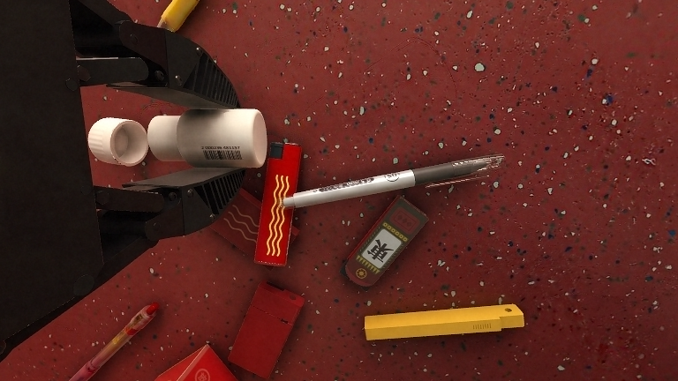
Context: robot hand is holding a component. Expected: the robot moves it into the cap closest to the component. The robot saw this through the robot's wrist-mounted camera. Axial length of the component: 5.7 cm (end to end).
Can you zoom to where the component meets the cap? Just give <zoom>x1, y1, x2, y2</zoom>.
<zoom>0, 0, 310, 310</zoom>
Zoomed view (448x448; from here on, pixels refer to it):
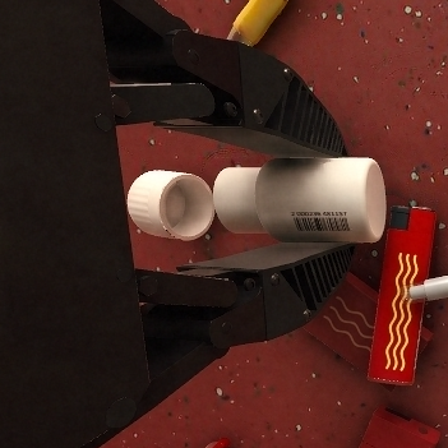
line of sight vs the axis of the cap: 47 deg
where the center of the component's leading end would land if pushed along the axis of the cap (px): [157, 190]
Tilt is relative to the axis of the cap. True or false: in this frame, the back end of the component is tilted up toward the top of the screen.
True
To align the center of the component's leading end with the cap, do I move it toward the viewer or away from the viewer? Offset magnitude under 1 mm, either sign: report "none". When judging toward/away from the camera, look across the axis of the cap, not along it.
away
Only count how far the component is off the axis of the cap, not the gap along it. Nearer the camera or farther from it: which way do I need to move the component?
Farther from it.
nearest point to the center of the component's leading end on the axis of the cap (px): [260, 218]
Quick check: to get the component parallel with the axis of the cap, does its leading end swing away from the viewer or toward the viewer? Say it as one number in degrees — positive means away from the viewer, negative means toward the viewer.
7
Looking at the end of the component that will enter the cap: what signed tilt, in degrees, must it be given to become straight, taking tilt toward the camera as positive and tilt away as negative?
-7°
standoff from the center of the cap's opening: 34.7 mm
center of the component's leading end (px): [235, 200]
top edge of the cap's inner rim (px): [191, 178]
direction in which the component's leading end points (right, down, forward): [-1.00, 0.00, -0.01]
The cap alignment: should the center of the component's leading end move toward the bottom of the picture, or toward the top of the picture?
down
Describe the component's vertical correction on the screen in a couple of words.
Move it down
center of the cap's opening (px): [189, 207]
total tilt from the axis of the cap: 10 deg
